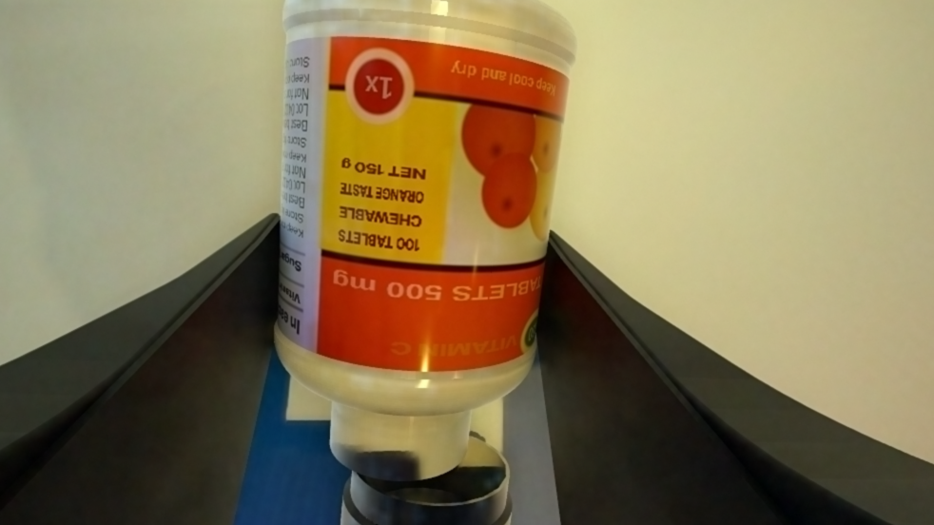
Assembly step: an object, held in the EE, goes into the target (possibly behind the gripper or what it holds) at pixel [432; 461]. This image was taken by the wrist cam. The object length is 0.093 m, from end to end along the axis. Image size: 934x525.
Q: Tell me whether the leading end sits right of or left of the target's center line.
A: left
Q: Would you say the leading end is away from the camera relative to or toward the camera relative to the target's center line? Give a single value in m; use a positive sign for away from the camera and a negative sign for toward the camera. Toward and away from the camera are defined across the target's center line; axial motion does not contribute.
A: 0.0016
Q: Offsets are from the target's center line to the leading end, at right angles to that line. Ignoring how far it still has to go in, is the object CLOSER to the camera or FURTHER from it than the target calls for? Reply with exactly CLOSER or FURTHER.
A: FURTHER
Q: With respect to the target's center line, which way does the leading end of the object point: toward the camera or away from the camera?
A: away
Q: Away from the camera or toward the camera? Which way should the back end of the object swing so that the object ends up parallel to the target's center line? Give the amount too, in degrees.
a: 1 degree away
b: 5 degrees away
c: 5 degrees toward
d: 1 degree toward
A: b
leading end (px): [399, 440]
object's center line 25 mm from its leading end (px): [408, 339]
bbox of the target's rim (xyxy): [356, 428, 505, 503]
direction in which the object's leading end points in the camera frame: [-0.10, 0.97, 0.21]
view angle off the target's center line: 63 degrees
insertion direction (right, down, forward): [-0.11, 0.99, 0.13]
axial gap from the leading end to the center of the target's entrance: 0.0037 m
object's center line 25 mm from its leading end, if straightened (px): [410, 337]
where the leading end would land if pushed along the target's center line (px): [398, 455]
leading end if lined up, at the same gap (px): [433, 446]
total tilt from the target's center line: 5 degrees
